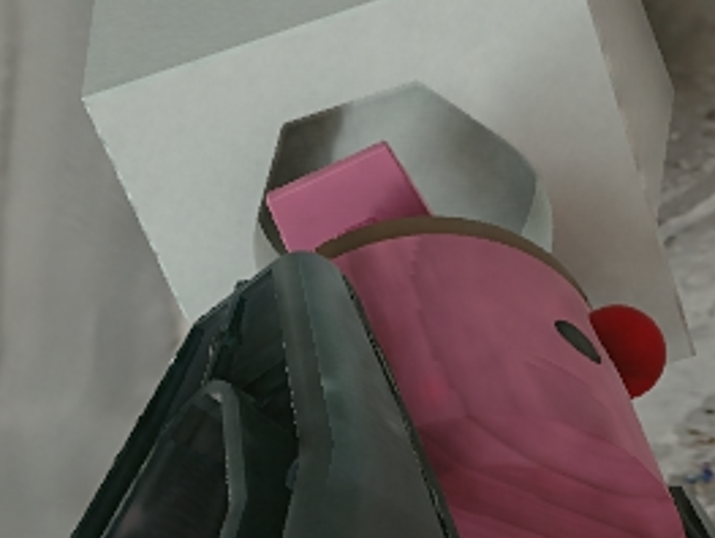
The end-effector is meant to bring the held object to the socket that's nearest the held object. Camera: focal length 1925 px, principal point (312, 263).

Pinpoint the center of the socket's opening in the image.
(403, 242)
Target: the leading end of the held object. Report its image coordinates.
(388, 281)
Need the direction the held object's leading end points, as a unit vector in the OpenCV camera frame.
[-0.10, -0.52, 0.85]
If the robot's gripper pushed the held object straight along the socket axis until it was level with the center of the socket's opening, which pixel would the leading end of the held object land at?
(383, 242)
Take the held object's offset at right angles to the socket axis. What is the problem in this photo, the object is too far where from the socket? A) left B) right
A
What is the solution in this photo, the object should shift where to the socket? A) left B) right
B
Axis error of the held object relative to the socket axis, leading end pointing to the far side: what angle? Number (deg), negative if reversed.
0.8
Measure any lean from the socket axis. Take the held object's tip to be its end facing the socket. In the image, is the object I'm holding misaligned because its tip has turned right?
No
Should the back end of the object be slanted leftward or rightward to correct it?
It should be slanted leftward.
